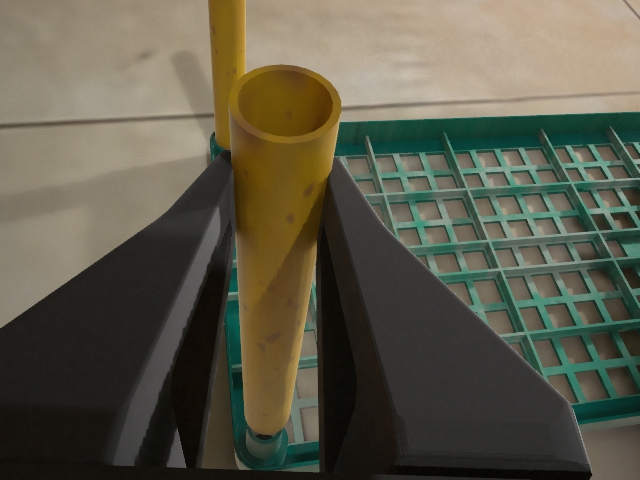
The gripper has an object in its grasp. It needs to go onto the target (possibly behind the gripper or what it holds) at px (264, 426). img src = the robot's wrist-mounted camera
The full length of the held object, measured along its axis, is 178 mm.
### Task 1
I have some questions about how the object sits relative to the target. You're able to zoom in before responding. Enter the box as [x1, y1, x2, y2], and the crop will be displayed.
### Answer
[190, 320, 330, 460]
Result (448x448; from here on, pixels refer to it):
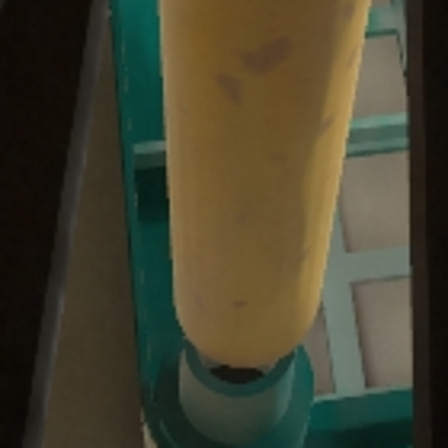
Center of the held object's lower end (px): (247, 294)
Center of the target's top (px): (239, 339)
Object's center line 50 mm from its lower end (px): (255, 160)
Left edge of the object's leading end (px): (174, 288)
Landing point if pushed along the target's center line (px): (246, 305)
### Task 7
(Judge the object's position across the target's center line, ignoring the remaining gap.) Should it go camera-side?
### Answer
Yes.
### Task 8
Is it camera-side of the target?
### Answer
No.
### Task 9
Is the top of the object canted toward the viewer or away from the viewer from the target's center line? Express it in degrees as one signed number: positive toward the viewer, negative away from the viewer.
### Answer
2
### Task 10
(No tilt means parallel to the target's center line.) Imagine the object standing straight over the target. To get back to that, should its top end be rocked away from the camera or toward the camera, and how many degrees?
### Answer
Away from the camera, 2 degrees.
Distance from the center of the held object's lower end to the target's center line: 5 mm
